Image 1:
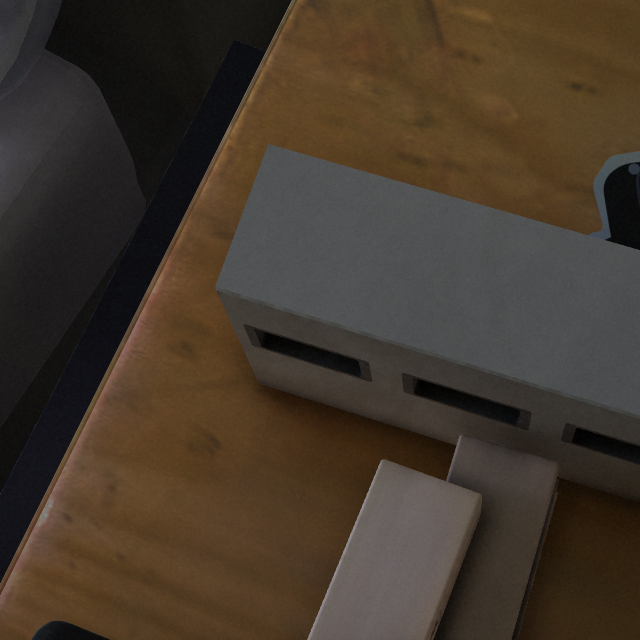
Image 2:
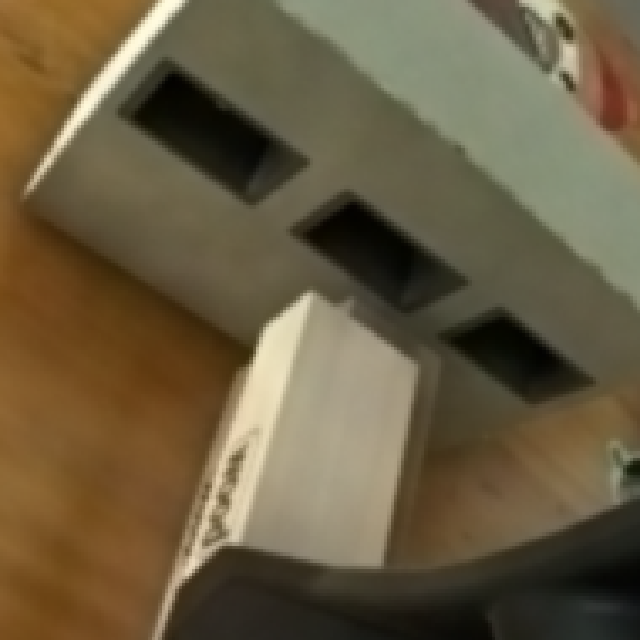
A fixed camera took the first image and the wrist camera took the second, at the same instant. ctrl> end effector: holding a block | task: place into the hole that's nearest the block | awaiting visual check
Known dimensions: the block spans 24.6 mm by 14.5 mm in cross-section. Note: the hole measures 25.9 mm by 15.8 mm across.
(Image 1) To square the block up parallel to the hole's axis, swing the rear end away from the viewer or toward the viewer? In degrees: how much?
Away, 8°
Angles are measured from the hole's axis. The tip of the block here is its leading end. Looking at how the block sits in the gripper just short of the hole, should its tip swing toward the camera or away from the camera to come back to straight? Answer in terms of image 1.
Its tip should swing 8° toward the camera.
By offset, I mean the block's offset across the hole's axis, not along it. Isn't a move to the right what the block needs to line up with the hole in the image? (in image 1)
Yes
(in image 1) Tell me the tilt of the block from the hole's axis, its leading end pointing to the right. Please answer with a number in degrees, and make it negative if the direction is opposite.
3
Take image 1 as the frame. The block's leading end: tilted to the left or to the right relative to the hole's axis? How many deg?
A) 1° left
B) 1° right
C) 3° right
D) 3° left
C
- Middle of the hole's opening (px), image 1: (465, 401)
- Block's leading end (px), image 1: (432, 485)
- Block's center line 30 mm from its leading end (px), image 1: (385, 604)
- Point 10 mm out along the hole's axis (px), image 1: (453, 441)
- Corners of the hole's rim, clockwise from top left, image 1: (412, 377), (520, 410), (517, 426), (413, 393)
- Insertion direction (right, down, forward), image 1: [0.32, -0.91, 0.25]
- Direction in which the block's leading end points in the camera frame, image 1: [0.38, -0.85, 0.37]
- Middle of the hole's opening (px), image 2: (379, 256)
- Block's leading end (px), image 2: (342, 345)
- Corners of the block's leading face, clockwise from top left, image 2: (263, 326), (311, 287), (421, 364), (369, 397)
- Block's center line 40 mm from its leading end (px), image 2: (292, 543)
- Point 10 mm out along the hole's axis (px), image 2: (367, 298)
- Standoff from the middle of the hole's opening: 21.2 mm
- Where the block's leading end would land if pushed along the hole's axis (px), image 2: (369, 254)
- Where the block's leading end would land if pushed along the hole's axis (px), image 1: (459, 400)
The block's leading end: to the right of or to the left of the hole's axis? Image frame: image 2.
Left
